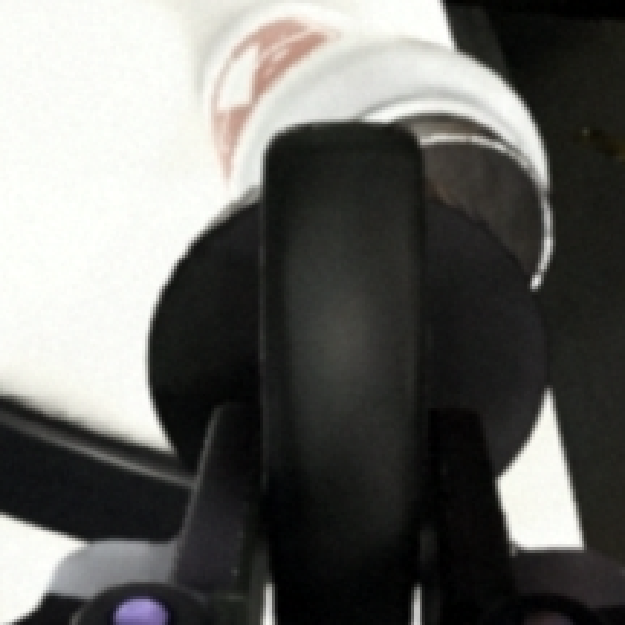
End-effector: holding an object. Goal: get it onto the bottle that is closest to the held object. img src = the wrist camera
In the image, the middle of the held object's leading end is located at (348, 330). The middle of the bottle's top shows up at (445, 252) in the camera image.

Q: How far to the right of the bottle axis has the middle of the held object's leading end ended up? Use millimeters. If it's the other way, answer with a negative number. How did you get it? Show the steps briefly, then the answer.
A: Leading end at (348, 330), bottle at (445, 252)
Gap along the axis ≈ 26.9 mm
Pushed straight on, it lands at (321, 274)
Its miss has a component of 124.7 px to the left
Scale that way ≈ 4.21 px/mm
Offset = 124.7 / 4.21 = 29.6 mm
Answer: -29.6
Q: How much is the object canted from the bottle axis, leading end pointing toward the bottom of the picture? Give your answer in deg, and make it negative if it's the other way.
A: 5
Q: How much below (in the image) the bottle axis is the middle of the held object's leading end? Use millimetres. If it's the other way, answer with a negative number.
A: 2.9
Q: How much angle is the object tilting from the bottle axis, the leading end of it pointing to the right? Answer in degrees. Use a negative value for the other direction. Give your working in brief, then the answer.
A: Leading end at (348, 330)
50 mm back along its center line: (345, 478)
If it were straight, that would be at (432, 495)
The difference has a component of 86.9 px to the left
At about 7.28 px/mm, that's 86.9 / 7.28 = 11.9 mm
Its tail end leans asin(11.9 / 50) = 14° that way, so its leading end points to the right
Answer: 14
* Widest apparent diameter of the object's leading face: 346 px
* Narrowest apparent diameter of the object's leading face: 314 px
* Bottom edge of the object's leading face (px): (344, 474)
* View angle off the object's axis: 24 deg
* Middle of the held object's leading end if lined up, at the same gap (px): (491, 301)
